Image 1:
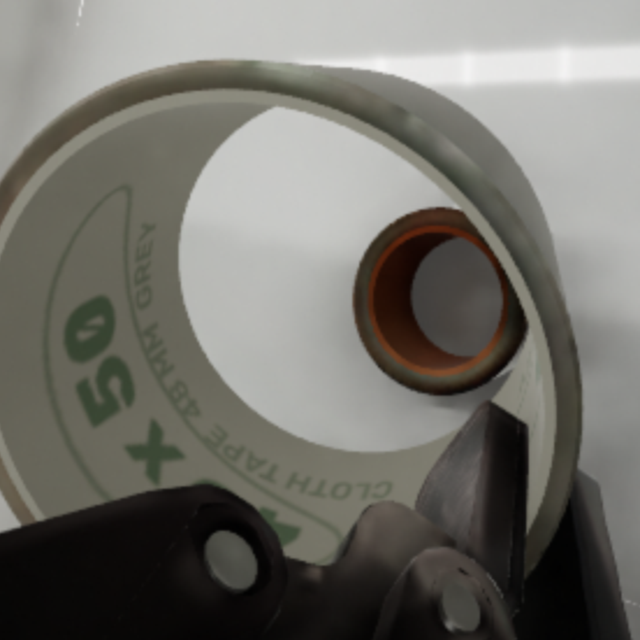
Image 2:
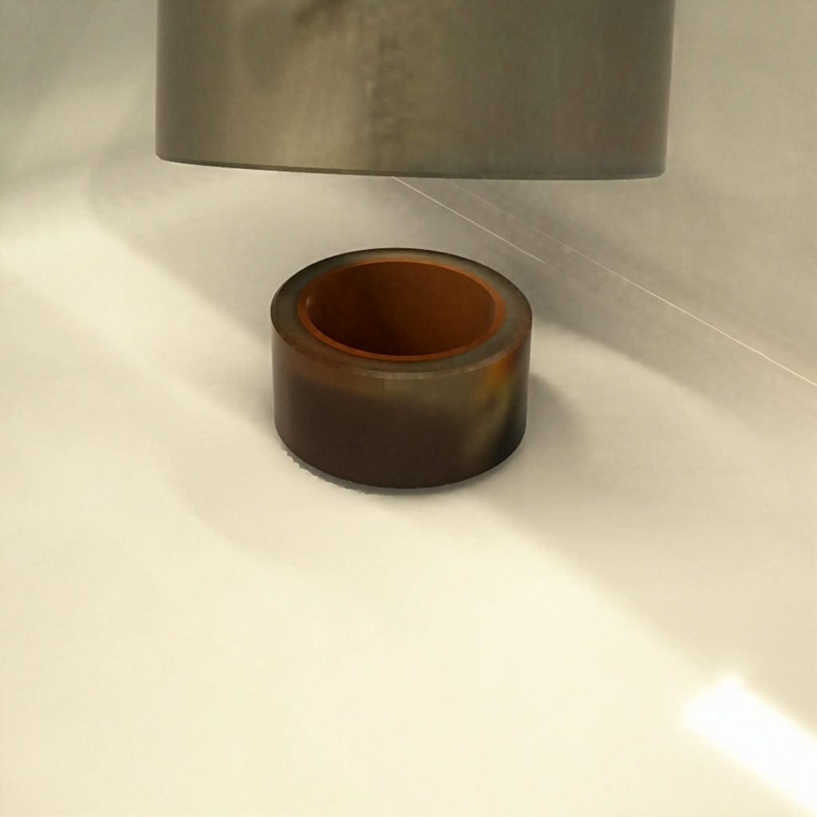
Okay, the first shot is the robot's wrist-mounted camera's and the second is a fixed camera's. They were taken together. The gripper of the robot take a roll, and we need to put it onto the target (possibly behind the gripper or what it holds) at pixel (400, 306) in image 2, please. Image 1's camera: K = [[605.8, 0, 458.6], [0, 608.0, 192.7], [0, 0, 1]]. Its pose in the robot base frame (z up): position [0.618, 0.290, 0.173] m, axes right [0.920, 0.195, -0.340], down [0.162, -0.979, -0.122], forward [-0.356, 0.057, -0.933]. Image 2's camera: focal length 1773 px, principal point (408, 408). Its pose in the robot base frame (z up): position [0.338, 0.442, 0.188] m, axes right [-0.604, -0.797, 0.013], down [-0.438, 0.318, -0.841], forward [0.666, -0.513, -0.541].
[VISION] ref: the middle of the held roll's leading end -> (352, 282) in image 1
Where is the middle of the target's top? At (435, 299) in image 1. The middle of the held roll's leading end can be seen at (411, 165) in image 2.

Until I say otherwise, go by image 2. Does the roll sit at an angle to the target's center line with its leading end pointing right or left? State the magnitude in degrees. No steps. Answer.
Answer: 1° left
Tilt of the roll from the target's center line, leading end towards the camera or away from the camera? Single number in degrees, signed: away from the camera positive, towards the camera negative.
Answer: -23
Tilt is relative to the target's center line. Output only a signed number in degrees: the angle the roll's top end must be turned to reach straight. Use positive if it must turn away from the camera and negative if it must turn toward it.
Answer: -23
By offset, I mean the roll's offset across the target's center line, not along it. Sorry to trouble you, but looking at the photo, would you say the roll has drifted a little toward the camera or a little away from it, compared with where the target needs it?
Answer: toward
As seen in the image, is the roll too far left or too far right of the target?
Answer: Too far right
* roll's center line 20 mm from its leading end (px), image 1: (321, 319)
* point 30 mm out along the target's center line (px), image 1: (380, 304)
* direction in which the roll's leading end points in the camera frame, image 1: [0.09, -0.18, 0.98]
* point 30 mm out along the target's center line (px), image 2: (402, 155)
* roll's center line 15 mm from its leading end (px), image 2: (414, 75)
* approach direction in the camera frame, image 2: [-0.01, 0.84, 0.54]
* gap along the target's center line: 31.5 mm
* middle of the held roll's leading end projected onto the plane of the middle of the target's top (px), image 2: (409, 327)
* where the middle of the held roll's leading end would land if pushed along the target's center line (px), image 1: (413, 280)
